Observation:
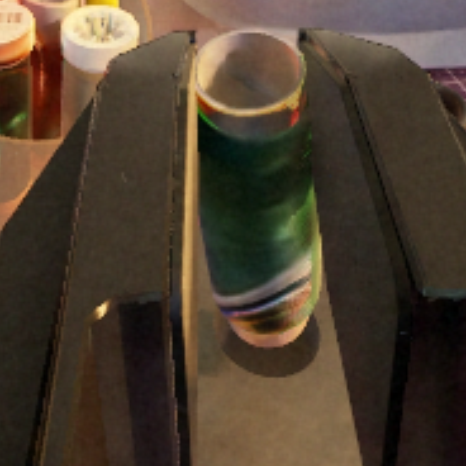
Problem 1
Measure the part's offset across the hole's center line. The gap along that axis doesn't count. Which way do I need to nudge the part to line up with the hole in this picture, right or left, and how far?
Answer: Right, 0.7 mm

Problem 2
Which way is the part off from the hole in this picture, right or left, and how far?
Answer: Left, 0.7 mm

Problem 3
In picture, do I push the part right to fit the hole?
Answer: Yes

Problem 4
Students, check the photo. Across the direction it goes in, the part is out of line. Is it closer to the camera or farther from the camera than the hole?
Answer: Closer

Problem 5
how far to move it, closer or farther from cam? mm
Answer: farther, 4.3 mm

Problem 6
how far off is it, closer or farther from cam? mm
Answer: closer, 4.3 mm

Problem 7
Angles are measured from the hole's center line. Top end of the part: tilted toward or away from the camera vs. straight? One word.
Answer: toward

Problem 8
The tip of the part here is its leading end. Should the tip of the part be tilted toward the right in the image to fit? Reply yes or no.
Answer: no
